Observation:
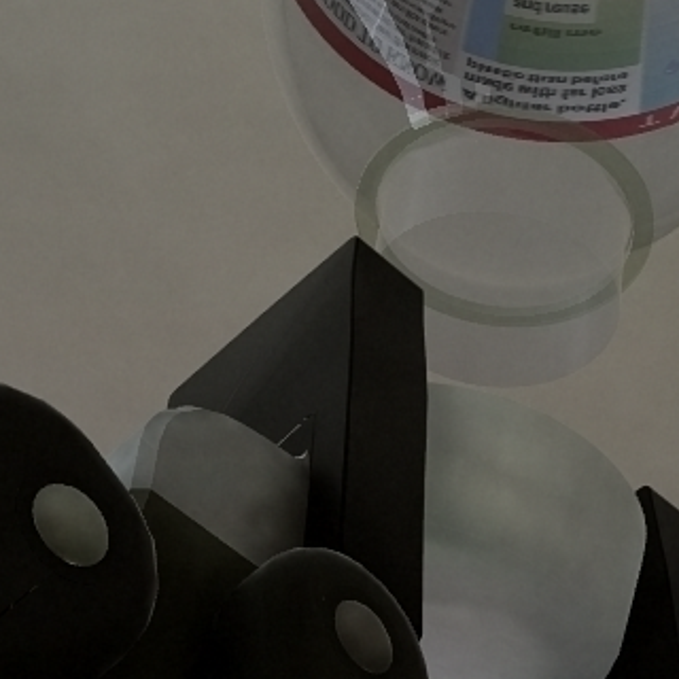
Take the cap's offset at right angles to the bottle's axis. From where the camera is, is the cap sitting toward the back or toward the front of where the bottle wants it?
front

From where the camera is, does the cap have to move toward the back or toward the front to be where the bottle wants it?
back

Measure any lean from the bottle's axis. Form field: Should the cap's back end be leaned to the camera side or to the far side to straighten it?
The back end should be leaned 2° to the camera side.

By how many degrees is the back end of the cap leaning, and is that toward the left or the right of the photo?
7°, toward the left.

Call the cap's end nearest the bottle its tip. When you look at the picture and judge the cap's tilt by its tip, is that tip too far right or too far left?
The tip is too far right.

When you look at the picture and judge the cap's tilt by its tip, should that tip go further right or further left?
The tip should go further left.
